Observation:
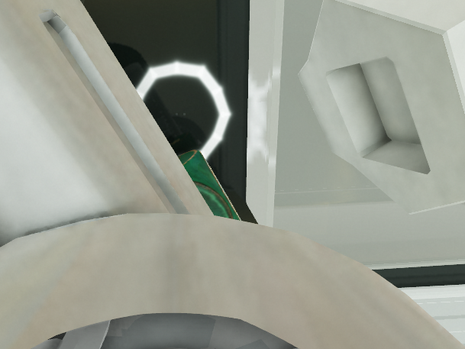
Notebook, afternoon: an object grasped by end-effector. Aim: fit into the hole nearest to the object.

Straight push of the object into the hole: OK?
No. Shift the object 6.5 mm toward the bottom of the picture and 5.8 mm to the near side. Then slide it straight in.
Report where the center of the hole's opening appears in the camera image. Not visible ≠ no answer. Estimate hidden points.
(371,117)
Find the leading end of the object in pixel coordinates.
(223,189)
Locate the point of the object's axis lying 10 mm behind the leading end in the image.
(206,198)
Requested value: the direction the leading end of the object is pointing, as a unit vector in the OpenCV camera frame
[0.85, -0.50, -0.13]
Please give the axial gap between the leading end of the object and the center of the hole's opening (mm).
77.0 mm
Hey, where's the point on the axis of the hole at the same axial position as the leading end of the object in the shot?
(229,200)
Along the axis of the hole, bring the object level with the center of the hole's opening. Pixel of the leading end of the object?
(358,109)
